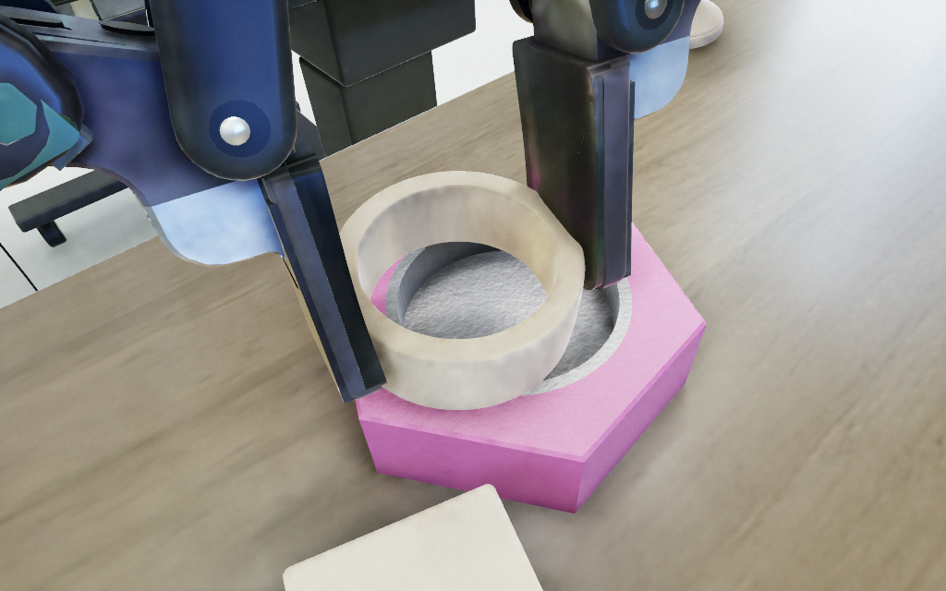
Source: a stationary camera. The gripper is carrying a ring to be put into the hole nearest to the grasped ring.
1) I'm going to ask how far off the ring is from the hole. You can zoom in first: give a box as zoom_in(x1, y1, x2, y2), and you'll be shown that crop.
zoom_in(120, 11, 700, 591)
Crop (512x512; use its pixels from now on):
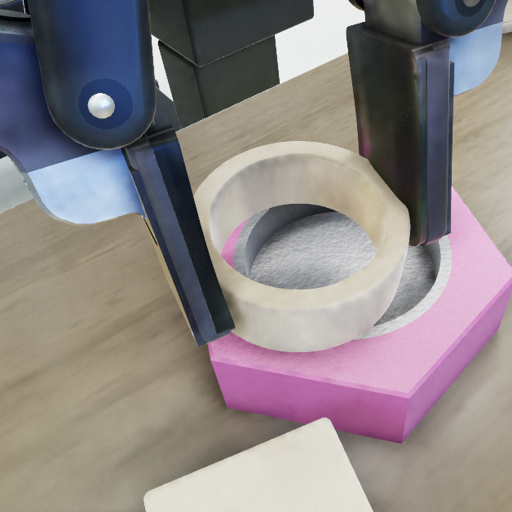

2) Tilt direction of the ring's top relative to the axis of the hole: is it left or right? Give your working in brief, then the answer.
Bottom at [299, 262]
10 mm back along its center line: [298, 231]
If it were straight, that would be at [295, 228]
The difference has a component of 3.0 px right
At about 5.26 px/mm, that's 3.0 / 5.26 = 0.6 mm
Its top leans asin(0.6 / 10) = 3° that way, so its bottom points left
So: right

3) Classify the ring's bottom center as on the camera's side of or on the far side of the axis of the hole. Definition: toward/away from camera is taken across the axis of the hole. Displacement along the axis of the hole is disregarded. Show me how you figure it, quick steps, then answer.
Bottom at [299, 262], hole at [341, 248]
Gap along the axis ≈ 5.6 mm
Pushed straight in, it lands at [300, 280]
Its miss has a component of 29.4 px towards the camera
Scale that way ≈ 3.47 px/mm
Offset = 29.4 / 3.47 = 8.5 mm
So: camera's side

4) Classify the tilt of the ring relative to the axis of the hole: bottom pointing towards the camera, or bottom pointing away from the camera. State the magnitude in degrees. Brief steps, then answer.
If it were straight, the ring would be seen about 42° from end-on
It's seen about 36° from end-on
Its top leans 42 - 36 = 6° towards the camera, so its bottom points away from the camera
So: 6 degrees away
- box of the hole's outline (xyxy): [244, 185, 440, 330]
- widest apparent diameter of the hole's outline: 196 px
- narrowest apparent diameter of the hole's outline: 144 px
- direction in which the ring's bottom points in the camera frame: [-0.01, 0.61, 0.79]
